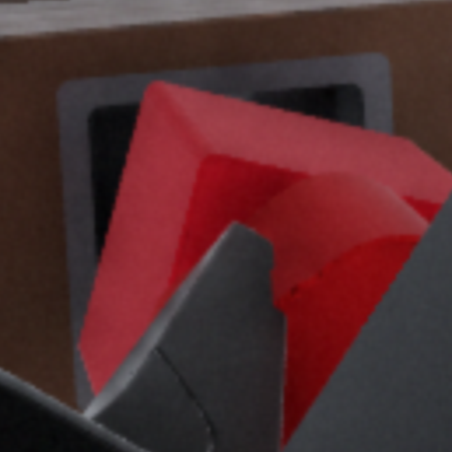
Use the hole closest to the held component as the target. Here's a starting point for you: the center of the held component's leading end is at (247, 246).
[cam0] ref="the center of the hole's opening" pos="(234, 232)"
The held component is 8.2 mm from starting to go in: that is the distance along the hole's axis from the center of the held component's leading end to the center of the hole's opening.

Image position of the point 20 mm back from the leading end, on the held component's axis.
(285, 299)

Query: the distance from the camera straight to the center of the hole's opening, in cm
22.7 cm

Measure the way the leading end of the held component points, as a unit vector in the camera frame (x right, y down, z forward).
[-0.18, -0.07, 0.98]

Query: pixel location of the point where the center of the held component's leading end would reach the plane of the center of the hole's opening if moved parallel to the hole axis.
(234, 227)

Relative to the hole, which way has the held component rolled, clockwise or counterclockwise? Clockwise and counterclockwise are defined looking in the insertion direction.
clockwise

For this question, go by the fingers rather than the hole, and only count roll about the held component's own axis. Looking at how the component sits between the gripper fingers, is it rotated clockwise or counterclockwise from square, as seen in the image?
Counterclockwise

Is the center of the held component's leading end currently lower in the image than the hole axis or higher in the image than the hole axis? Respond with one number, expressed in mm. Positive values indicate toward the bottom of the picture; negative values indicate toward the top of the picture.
-0.6
